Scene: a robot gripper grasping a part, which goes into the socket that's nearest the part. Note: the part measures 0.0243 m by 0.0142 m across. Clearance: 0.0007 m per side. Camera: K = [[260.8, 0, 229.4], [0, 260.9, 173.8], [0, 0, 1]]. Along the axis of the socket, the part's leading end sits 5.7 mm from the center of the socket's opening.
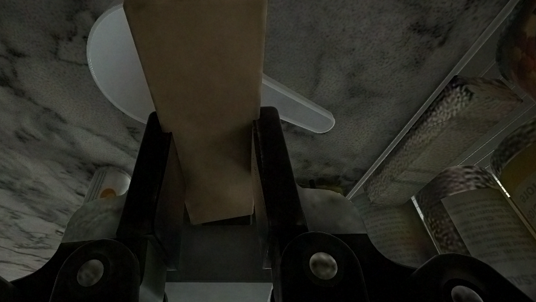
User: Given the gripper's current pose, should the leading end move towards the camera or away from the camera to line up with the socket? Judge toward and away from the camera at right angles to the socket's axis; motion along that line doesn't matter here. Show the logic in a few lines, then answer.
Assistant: Leading end at [220, 205], socket at [221, 208]
Gap along the axis ≈ 5.7 mm
Pushed straight in, it lands at [221, 212]
Its miss has a component of 3.2 px towards the camera
Scale that way ≈ 2.06 px/mm
Offset = 3.2 / 2.06 = 1.6 mm
So: Away

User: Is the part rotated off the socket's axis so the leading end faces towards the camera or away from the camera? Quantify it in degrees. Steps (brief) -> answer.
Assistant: Leading end at [220, 205]
50 mm back along its center line: [207, 100]
If it were straight, that would be at [204, 103]
The difference has a component of 2.0 px away from the camera
At about 2.43 px/mm, that's 2.0 / 2.43 = 0.8 mm
Its back end leans asin(0.8 / 50) = 1° that way, so its leading end points towards the camera
So: 1° towards

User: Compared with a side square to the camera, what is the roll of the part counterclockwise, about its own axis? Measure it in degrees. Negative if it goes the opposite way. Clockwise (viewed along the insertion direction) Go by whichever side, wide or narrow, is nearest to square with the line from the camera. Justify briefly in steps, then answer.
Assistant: Across its leading end, its midline runs from [190, 210] to [249, 200]
Square to the camera, that would run from [190, 208] to [250, 201]
So it's rolled about 3° counterclockwise
So: 3

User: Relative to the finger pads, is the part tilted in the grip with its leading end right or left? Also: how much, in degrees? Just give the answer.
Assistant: 0°

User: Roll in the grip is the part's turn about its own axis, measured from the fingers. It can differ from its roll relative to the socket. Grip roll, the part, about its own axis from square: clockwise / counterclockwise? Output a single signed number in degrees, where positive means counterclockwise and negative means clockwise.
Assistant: 8

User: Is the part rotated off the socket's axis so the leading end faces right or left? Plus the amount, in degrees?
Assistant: 1° left

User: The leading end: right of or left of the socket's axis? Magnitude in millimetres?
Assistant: 0.2 mm left

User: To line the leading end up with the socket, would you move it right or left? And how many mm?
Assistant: 0.2 mm right

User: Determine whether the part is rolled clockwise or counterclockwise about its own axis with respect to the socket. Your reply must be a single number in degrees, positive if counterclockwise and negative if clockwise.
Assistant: 11

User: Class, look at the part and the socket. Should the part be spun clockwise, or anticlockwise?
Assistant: clockwise
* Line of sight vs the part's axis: 32°
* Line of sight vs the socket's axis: 30°
